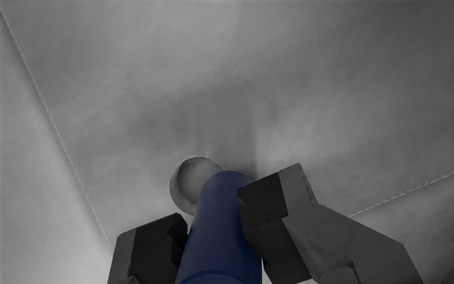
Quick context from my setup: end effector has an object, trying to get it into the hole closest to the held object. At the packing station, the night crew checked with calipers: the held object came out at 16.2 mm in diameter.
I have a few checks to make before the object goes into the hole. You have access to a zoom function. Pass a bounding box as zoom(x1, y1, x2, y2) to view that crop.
zoom(100, 64, 320, 284)
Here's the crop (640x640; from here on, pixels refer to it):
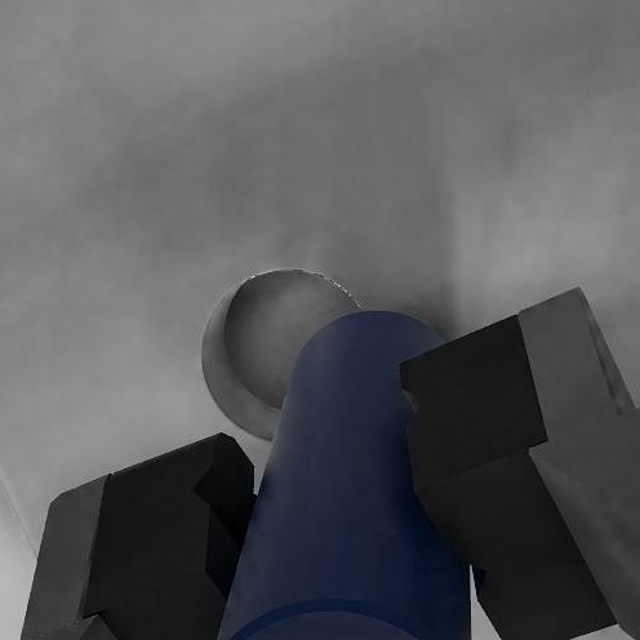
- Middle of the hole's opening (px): (288, 356)
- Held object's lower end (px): (377, 390)
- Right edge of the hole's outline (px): (376, 357)
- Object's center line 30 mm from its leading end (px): (356, 558)
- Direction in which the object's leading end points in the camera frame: [0.06, -0.29, 0.95]
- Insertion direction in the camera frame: [0.05, -0.07, 1.00]
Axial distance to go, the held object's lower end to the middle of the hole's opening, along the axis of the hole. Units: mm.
Unclear when looking along the axis: roughly 0 to 10 mm. A side view would help.
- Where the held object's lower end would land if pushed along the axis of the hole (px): (380, 380)
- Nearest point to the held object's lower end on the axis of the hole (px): (282, 366)
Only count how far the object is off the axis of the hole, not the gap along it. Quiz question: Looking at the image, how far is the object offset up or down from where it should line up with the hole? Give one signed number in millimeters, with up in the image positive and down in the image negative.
-2 mm
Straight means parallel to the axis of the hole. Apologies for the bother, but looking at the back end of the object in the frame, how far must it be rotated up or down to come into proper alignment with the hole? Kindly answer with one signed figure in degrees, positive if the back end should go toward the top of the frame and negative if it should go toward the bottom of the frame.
+13°
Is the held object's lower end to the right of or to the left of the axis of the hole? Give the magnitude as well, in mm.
Right, 9 mm
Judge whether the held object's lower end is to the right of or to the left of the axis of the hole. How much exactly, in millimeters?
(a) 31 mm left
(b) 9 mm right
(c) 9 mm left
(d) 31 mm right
b
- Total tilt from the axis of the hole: 13 degrees
